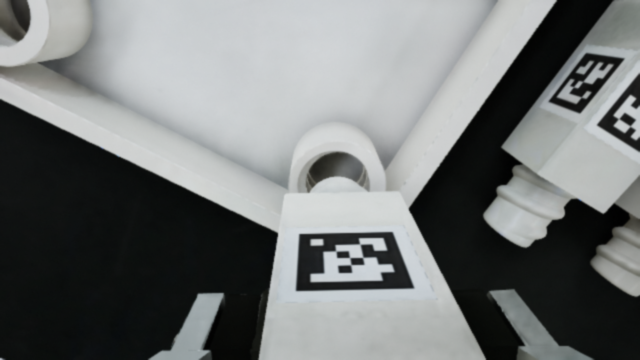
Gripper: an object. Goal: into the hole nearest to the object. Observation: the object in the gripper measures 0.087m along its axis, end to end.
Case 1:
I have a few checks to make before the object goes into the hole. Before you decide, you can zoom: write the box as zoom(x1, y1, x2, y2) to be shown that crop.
zoom(190, 70, 480, 360)
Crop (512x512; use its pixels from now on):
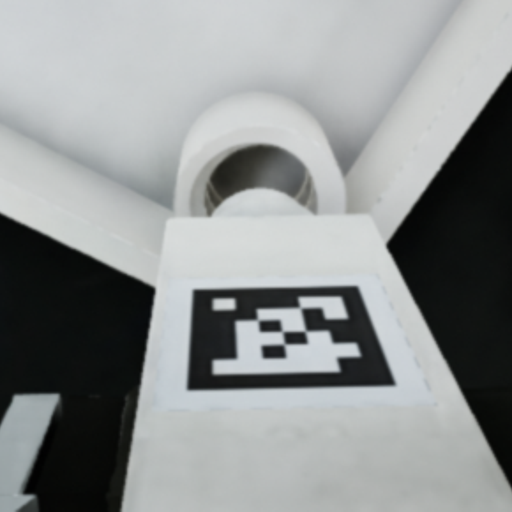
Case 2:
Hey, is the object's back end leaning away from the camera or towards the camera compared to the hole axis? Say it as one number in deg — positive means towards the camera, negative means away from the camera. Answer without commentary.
0.9
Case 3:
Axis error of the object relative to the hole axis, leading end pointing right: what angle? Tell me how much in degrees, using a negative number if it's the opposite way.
-1.0
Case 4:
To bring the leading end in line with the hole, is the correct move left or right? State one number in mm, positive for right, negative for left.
0.0
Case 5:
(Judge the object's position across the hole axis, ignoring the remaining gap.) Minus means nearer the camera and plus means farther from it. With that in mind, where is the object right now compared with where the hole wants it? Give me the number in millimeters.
+5.9 mm
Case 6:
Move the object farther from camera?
No
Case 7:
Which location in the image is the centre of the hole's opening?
[255, 203]
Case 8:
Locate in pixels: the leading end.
[258, 236]
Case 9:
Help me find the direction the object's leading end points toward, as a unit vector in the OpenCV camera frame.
[-0.02, -0.36, 0.93]
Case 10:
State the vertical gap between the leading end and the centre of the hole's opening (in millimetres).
1.9 mm
